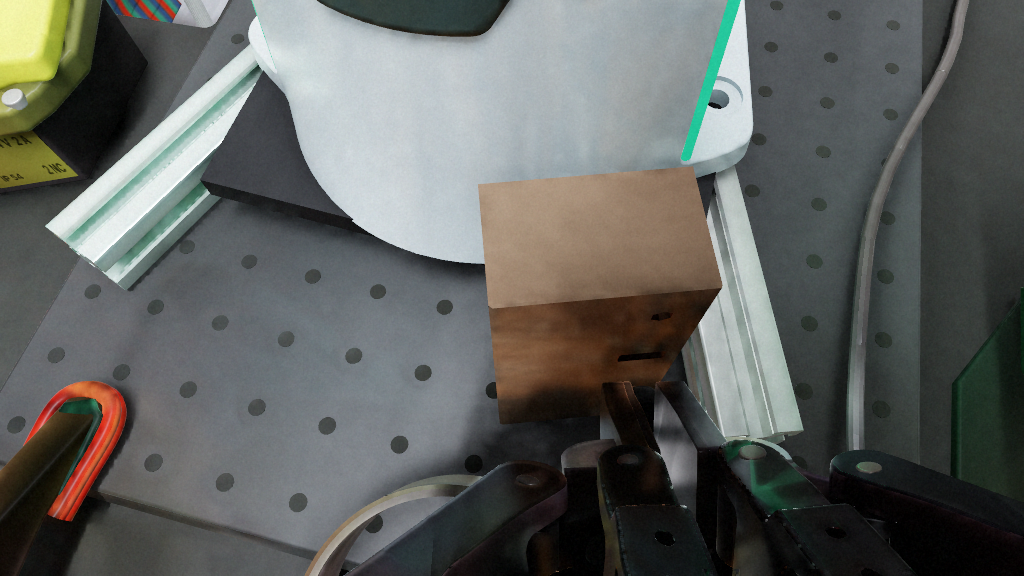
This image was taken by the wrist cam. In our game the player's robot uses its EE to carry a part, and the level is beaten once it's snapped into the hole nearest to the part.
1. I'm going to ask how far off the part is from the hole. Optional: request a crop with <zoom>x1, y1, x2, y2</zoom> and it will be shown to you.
<zoom>590, 300, 690, 400</zoom>
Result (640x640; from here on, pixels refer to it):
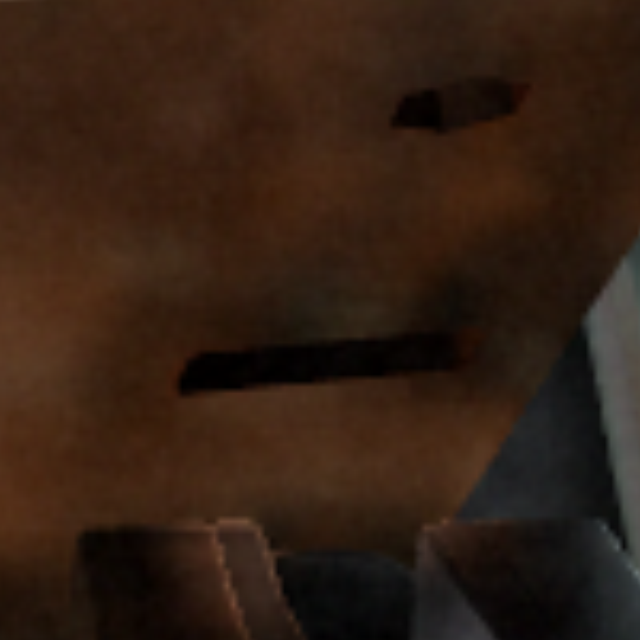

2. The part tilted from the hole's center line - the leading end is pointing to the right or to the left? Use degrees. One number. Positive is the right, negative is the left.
9

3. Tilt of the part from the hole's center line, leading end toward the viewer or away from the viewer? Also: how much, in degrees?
15° toward
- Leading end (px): (319, 547)
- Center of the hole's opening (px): (328, 361)
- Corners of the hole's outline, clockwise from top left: (189, 354), (489, 326), (463, 369), (172, 396)
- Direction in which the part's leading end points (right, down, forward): [0.00, -0.99, 0.15]
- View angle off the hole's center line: 72°
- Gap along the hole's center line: 7.0 mm
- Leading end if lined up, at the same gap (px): (360, 530)
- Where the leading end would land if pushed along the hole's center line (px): (289, 380)
